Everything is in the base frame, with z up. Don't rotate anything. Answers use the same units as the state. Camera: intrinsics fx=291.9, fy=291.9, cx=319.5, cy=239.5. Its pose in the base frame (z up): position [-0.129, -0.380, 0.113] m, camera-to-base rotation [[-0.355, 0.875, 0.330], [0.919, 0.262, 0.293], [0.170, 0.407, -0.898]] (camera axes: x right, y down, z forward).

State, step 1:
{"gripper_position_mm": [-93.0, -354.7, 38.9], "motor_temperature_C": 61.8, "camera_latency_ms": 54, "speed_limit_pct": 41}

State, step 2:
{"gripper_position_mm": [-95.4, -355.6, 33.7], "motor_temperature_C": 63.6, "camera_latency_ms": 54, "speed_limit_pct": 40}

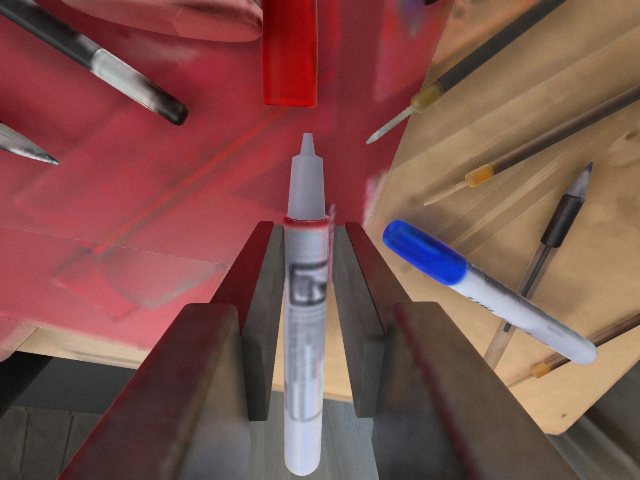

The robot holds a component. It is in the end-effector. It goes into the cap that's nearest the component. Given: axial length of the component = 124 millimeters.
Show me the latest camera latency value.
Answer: 54 ms
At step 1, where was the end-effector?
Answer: [-93.0, -354.7, 38.9]
